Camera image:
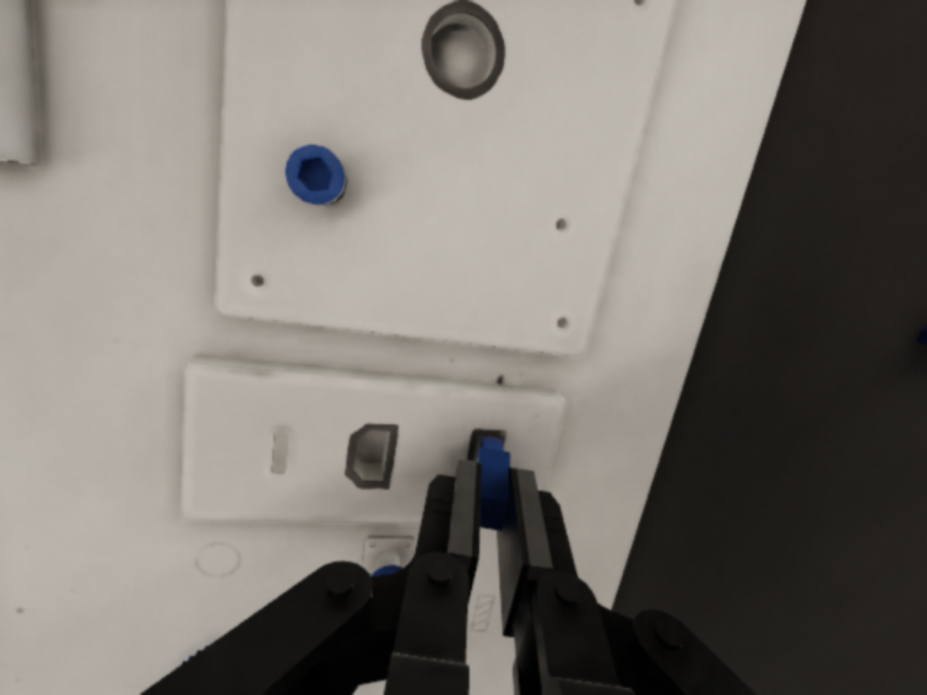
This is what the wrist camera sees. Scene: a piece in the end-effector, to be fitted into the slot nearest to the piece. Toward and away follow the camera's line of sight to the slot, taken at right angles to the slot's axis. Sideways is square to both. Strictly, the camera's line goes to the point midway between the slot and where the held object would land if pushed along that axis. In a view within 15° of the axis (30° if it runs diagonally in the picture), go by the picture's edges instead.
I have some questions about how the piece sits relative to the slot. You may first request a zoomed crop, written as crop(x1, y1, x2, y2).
crop(410, 380, 570, 540)
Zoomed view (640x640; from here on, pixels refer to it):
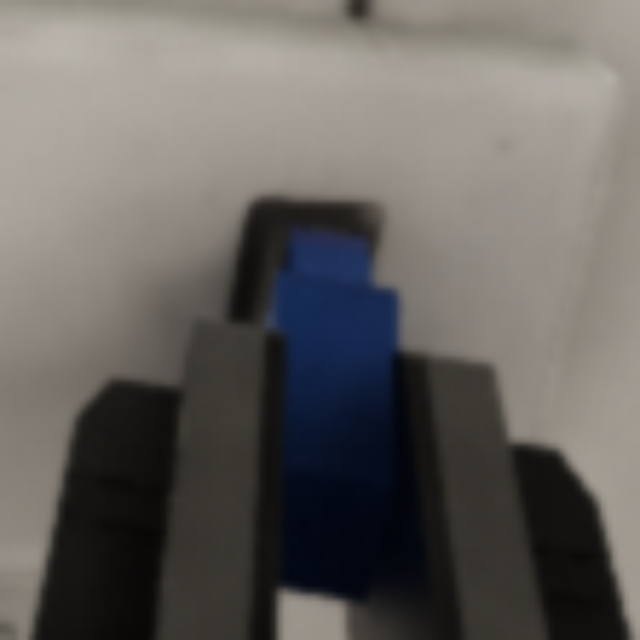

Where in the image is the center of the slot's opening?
(292, 329)

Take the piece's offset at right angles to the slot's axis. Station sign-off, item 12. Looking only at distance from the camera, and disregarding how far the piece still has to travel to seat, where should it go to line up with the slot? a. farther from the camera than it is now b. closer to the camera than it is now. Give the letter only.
a

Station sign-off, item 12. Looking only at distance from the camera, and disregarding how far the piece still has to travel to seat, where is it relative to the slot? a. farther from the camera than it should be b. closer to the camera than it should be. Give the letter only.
b

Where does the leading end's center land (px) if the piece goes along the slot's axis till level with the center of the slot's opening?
(297, 307)

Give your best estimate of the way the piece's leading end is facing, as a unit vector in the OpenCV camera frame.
[0.02, -0.30, 0.96]

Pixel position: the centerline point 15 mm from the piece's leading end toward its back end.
(314, 439)

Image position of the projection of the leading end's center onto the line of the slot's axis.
(304, 354)

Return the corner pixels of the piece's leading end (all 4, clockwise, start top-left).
(290, 226), (369, 238), (327, 434), (251, 421)

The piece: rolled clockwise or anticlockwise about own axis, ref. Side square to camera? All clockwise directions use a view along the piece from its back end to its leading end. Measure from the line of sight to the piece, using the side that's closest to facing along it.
clockwise

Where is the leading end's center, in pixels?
(309, 332)

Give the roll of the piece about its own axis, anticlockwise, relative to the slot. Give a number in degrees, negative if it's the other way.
1

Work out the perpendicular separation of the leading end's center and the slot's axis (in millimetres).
2
